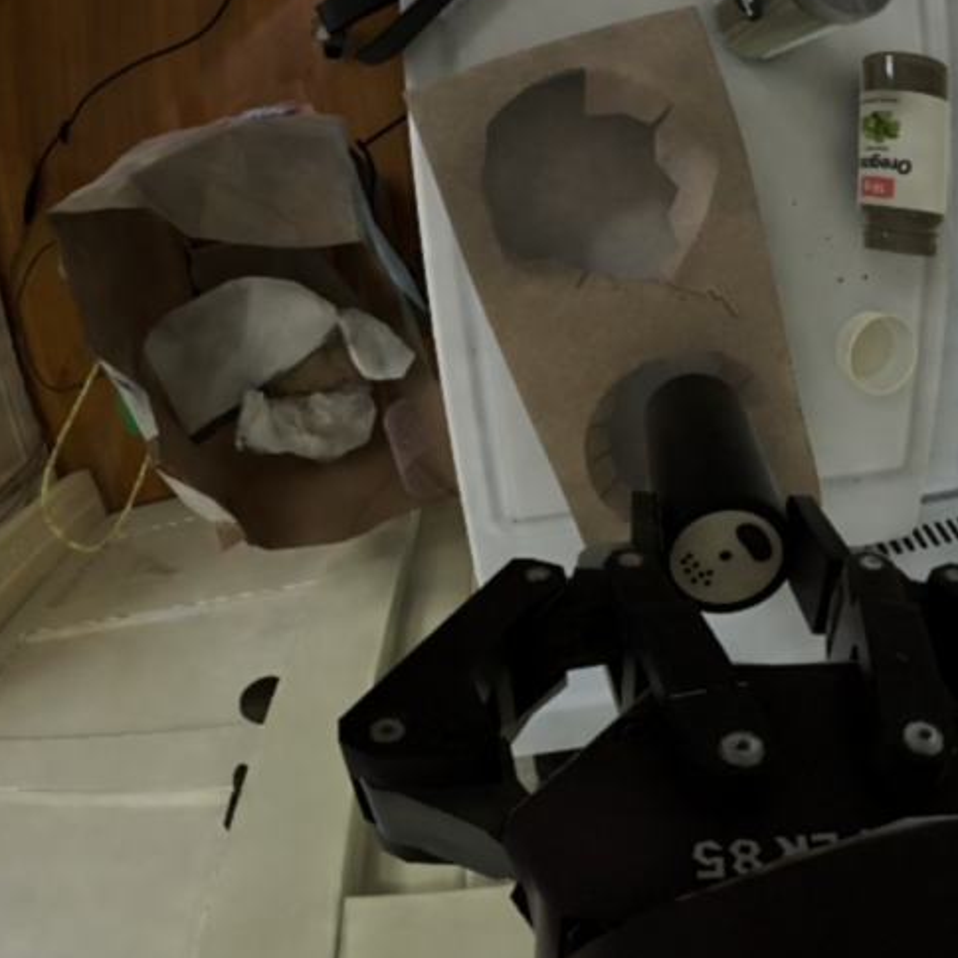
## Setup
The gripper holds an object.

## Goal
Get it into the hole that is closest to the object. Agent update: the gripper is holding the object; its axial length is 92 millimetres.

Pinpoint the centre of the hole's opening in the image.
[688, 446]
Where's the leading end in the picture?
[694, 421]
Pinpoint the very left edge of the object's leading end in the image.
[641, 420]
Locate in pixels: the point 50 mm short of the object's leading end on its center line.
[709, 483]
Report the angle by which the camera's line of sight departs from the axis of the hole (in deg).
27°
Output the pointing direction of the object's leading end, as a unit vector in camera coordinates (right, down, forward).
[0.02, -0.51, 0.86]
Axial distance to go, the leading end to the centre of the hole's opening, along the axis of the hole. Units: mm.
5.9 mm
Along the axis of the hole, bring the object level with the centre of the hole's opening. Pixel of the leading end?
[690, 416]
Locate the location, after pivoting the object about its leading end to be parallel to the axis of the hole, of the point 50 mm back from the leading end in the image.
[737, 476]
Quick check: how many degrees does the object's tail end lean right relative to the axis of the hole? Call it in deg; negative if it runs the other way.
-10
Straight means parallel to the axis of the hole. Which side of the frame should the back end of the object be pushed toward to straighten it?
Right
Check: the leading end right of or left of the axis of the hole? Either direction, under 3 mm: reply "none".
none
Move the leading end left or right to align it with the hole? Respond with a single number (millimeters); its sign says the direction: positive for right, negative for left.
-0.2
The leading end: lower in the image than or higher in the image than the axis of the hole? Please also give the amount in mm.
higher, 12.7 mm
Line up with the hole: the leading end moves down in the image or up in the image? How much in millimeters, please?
down, 12.7 mm
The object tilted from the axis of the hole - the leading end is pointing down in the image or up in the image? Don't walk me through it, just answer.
up
